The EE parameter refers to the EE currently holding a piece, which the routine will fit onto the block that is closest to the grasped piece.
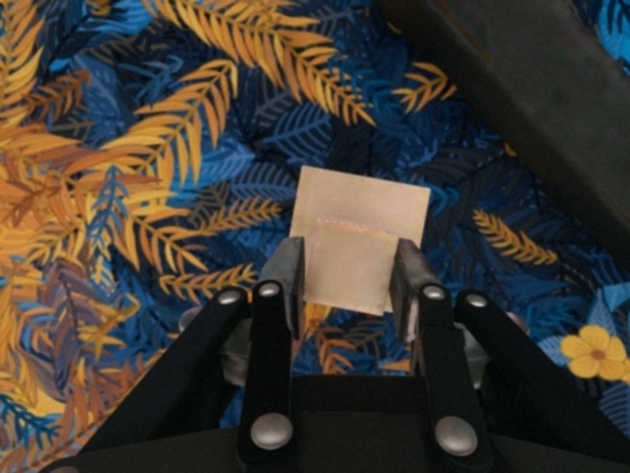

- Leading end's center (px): (348, 255)
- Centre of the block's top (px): (355, 240)
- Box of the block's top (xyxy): [278, 164, 431, 315]
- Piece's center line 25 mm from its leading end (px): (350, 266)
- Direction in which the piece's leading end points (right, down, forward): [0.06, -0.11, 0.99]
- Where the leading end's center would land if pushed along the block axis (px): (345, 253)

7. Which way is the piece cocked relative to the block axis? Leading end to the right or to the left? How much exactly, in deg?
Right, 4 degrees

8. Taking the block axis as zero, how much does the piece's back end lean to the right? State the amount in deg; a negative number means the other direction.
-4

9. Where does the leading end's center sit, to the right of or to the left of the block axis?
Left

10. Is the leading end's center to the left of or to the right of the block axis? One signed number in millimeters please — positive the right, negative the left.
-4.2

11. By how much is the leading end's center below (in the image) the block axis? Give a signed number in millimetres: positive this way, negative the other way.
5.7

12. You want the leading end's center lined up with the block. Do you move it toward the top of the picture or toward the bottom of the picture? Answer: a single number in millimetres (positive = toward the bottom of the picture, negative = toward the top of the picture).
-5.7

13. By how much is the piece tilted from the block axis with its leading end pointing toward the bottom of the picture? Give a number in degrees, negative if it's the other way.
-4

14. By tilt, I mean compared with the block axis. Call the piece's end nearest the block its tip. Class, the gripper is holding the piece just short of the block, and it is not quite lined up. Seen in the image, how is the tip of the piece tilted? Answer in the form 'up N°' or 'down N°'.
up 4°

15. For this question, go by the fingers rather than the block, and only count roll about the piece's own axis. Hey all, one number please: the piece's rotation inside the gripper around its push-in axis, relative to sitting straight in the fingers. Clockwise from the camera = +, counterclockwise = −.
10°

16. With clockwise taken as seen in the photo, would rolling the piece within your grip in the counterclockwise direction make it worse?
No
